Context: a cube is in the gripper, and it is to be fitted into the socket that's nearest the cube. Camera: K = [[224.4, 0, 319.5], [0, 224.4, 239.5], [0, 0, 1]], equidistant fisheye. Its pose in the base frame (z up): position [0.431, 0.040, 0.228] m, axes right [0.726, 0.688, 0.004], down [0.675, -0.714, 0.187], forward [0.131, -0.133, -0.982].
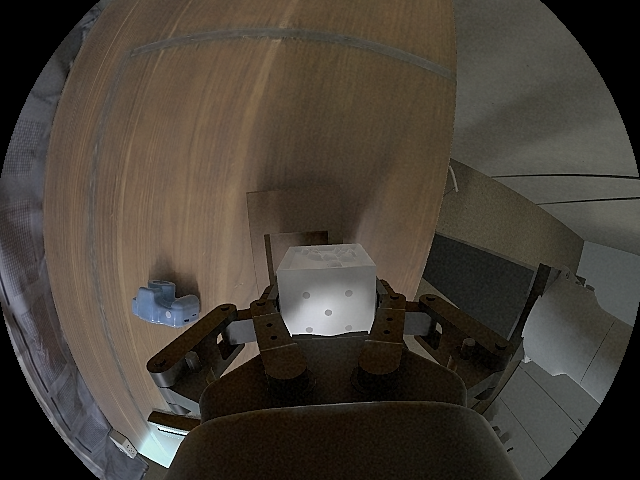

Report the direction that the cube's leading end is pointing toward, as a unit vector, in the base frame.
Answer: [-0.01, 0.02, -1.00]
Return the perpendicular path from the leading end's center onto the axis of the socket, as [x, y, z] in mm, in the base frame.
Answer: [-20.7, -11.8, 0.0]
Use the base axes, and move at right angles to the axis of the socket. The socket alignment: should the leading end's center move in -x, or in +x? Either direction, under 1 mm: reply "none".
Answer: -x
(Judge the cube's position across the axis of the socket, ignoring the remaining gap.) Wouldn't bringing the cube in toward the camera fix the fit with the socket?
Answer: Yes
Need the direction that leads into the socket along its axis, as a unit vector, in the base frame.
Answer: [0.00, 0.00, -1.00]
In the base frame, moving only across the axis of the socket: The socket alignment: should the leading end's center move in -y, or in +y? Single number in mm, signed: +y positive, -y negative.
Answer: -12
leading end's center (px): (326, 278)
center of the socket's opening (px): (298, 263)
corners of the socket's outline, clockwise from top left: (263, 234), (328, 230), (331, 291), (271, 294)
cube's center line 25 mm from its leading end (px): (327, 292)
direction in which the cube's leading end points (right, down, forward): [0.00, -0.21, 0.98]
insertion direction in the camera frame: [0.00, -0.19, 0.98]
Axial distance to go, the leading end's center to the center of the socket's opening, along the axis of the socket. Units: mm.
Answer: Hard to tell from this far: about 4 to 24 mm. A closer look would help.
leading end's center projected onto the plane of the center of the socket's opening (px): (325, 270)
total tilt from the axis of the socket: 1°
